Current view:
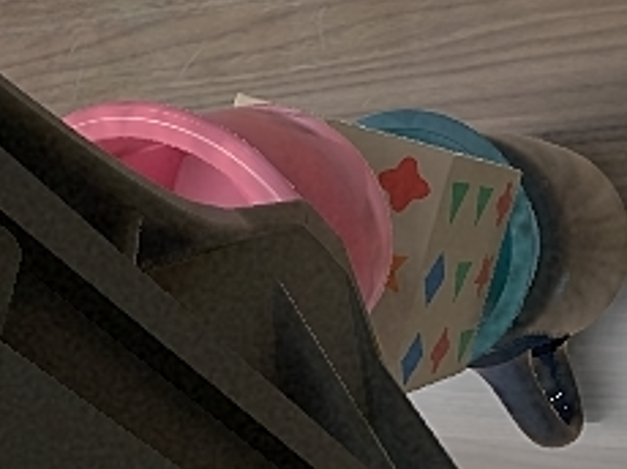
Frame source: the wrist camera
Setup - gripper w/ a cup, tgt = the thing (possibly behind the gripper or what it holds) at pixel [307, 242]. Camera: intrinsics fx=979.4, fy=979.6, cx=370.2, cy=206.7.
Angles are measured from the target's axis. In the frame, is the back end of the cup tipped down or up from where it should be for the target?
down
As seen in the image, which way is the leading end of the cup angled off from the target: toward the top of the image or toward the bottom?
top
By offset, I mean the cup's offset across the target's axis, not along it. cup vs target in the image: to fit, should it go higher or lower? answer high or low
low
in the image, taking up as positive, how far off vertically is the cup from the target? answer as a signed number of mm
+3.5 mm
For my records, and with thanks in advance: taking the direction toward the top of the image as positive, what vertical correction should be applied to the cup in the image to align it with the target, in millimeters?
-3.5 mm
